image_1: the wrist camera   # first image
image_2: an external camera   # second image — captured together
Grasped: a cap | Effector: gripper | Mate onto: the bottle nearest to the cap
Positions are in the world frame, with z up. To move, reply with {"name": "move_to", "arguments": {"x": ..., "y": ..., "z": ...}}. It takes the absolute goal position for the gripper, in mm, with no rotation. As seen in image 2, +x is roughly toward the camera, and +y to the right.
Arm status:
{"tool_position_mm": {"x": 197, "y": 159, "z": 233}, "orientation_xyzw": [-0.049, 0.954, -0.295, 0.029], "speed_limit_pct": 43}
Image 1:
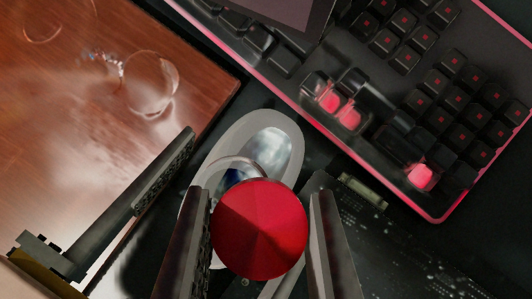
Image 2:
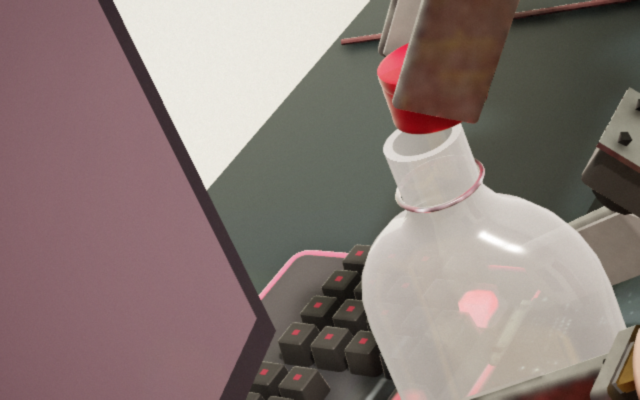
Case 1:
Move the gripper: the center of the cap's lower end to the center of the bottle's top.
{"name": "move_to", "arguments": {"x": 208, "y": 152, "z": 231}}
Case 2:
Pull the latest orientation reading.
[-0.049, 0.954, -0.295, 0.029]
